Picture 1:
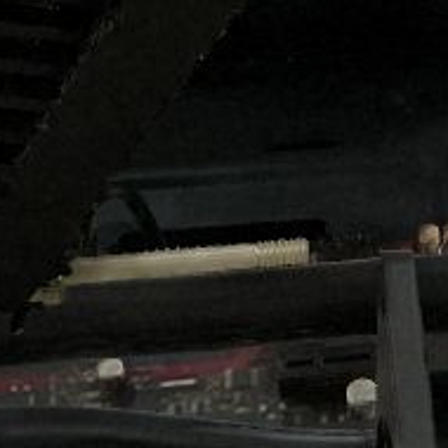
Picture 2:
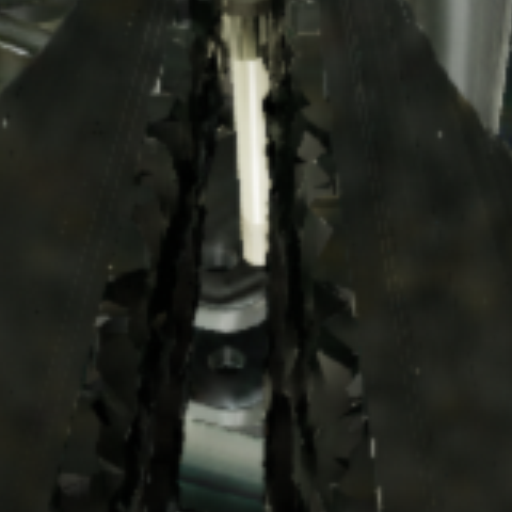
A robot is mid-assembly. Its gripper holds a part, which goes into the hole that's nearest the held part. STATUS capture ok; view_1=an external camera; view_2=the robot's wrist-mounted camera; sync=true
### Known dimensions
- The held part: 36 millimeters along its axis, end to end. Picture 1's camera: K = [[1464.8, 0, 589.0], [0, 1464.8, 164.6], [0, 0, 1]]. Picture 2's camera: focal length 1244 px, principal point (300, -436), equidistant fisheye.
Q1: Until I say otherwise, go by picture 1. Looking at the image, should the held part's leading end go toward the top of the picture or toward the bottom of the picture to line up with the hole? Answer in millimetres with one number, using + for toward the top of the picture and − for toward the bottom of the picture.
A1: -8.6
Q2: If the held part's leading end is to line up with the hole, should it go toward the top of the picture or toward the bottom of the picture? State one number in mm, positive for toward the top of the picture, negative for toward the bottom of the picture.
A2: -8.6
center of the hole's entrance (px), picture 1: (383, 310)
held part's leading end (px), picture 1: (308, 250)
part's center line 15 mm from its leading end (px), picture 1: (188, 261)
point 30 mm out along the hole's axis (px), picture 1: (143, 333)
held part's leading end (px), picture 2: (261, 255)
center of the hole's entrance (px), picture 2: (217, 258)
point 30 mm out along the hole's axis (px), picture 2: (202, 59)
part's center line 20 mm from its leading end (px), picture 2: (253, 117)
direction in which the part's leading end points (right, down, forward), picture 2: [0.02, 0.95, 0.32]
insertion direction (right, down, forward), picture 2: [0.01, 0.95, 0.32]
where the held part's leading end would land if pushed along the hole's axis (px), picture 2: (263, 307)
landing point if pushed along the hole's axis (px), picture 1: (378, 244)
